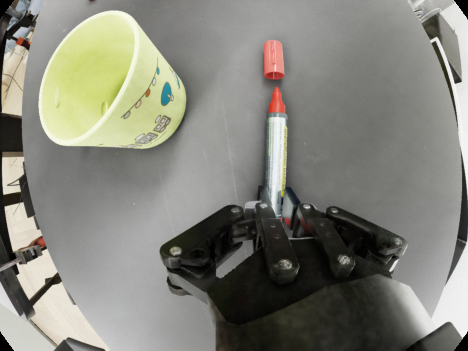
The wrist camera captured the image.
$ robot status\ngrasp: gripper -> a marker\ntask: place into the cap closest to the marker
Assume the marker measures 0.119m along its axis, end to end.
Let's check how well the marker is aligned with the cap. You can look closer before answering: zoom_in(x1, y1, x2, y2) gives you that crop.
zoom_in(230, 50, 330, 150)
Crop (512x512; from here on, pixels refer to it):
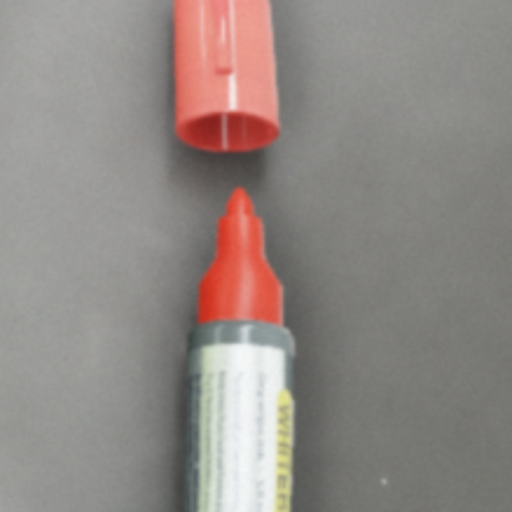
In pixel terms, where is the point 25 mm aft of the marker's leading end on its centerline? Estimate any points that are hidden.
(240,324)
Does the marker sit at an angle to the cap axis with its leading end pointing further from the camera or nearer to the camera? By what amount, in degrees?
1° further
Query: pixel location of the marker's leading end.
(239,188)
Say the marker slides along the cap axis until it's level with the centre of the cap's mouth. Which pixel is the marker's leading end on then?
(237,138)
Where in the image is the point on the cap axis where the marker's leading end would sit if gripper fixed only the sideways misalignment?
(228,183)
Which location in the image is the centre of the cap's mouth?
(227,132)
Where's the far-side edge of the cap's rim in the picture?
(228,149)
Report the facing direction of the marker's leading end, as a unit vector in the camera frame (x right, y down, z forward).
[0.03, -1.00, -0.07]
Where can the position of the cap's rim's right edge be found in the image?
(271,133)
